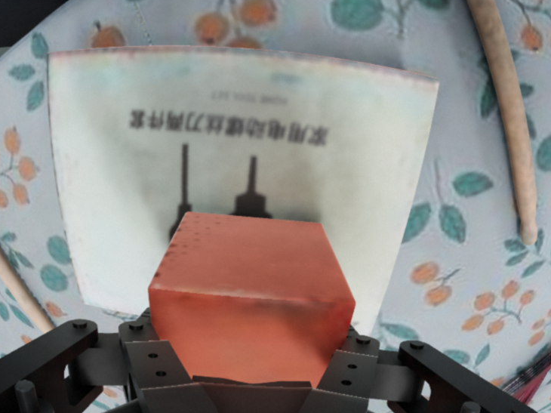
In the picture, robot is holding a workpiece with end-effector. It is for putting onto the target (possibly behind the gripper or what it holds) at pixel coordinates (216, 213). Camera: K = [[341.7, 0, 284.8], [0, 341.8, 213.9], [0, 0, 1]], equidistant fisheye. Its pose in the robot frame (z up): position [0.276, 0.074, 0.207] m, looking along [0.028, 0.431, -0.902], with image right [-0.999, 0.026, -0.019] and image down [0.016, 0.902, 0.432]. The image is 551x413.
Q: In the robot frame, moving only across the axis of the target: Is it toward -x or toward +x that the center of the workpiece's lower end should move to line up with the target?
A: +x
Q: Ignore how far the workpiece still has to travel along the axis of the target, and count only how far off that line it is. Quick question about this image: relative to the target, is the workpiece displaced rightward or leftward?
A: It's displaced rightward.
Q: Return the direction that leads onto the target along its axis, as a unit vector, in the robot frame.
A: [0.00, 0.00, -1.00]
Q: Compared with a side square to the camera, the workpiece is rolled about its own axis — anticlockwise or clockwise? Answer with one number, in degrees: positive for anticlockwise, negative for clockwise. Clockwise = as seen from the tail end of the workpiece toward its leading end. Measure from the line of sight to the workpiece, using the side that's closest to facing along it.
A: -3
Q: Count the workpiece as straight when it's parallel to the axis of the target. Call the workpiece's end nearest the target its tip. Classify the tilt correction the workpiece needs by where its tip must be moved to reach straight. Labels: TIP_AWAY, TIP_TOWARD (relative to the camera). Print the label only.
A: TIP_TOWARD
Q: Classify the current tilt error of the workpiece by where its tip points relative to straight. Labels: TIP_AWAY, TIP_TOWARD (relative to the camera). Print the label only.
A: TIP_AWAY
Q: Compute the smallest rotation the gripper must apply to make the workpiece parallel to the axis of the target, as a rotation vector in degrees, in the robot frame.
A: [-4, 6, 0]
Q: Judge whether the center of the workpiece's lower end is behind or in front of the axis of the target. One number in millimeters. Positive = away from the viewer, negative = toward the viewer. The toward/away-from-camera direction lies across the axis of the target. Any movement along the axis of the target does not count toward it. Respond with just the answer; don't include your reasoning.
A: 25.5
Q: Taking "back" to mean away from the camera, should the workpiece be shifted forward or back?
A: forward
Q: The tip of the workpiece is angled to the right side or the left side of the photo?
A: It is angled to the left side.
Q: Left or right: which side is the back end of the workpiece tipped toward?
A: Right
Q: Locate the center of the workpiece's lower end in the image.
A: (249,276)
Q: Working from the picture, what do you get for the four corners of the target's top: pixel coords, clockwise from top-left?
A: (45,52), (441,78), (369,341), (81,304)
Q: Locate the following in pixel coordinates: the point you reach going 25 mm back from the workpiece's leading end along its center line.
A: (248,304)
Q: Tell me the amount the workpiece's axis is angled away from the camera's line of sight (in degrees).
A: 32
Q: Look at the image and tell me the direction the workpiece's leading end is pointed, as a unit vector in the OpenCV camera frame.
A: [-0.08, -0.37, 0.93]
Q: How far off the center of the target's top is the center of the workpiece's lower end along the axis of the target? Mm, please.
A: 9.0 mm
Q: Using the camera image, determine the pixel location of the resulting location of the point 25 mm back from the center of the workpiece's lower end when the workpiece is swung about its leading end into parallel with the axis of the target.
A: (243,306)
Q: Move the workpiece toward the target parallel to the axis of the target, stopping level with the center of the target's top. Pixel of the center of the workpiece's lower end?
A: (250,266)
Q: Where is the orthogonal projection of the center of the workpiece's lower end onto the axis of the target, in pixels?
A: (213,221)
